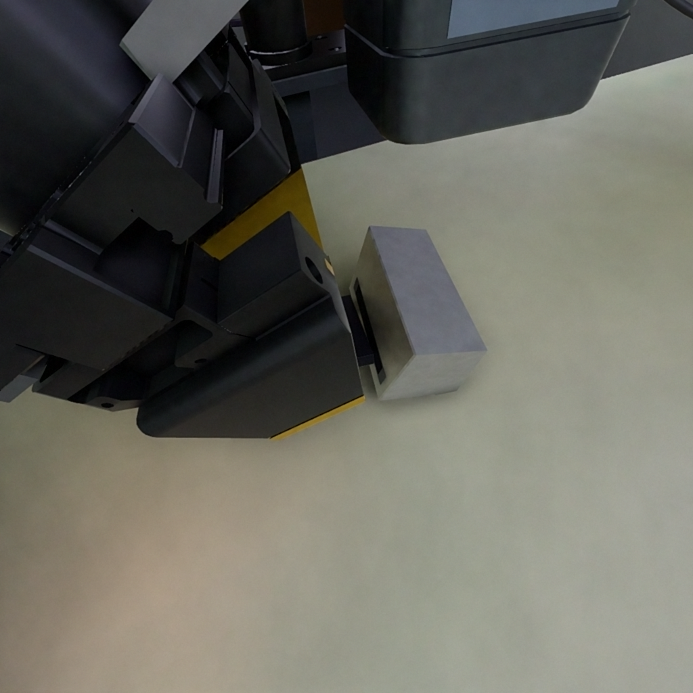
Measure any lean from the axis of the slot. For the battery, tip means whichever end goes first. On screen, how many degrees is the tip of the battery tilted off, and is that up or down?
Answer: 10°, up

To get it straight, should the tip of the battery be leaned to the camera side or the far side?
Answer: Lean it 12° to the far side.

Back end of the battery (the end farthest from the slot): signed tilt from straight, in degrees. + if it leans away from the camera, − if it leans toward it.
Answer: 12°
